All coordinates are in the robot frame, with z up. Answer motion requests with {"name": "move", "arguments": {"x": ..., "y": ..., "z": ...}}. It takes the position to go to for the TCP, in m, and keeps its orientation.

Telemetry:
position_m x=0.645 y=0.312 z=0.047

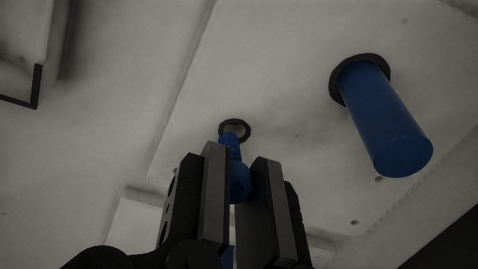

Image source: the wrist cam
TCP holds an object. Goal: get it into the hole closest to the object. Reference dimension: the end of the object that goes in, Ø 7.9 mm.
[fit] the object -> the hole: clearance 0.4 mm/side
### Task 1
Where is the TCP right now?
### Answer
x=0.645 y=0.312 z=0.047
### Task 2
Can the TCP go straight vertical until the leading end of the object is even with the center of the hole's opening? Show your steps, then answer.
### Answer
Now at x=0.645 y=0.312 z=0.047
Move by x=0.000 y=0.000 z=-0.006
x: 0.645 + 0.000 = 0.645
y: 0.312 + 0.000 = 0.312
z: 0.047 - 0.006 = 0.041
Answer: {"name": "move", "arguments": {"x": 0.645, "y": 0.312, "z": 0.041}}
